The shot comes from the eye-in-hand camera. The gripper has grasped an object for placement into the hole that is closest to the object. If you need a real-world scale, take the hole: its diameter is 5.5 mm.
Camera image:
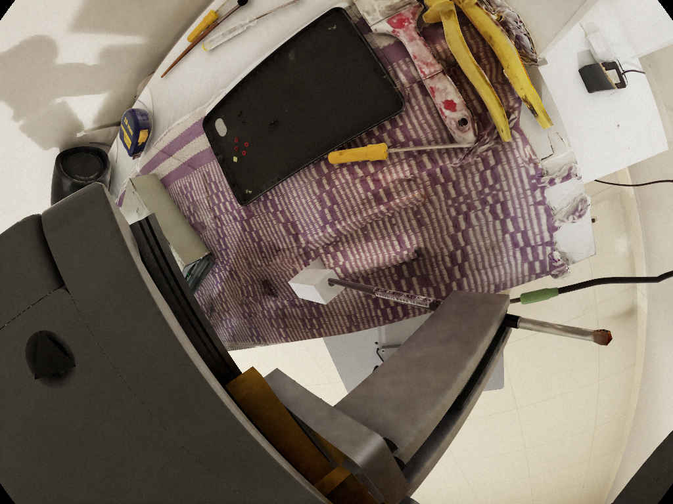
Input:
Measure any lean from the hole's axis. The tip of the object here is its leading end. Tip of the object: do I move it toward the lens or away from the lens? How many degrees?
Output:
Away from the lens, 4°

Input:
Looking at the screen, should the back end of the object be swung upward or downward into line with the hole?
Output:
upward

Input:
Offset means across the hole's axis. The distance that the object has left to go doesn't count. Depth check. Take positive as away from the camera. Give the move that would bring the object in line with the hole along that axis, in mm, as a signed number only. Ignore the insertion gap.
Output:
+8.2

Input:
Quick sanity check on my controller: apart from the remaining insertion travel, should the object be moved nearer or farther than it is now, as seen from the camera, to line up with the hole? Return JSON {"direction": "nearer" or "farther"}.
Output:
{"direction": "farther"}

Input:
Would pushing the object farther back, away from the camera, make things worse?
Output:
No

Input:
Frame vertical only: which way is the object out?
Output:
Toward the top
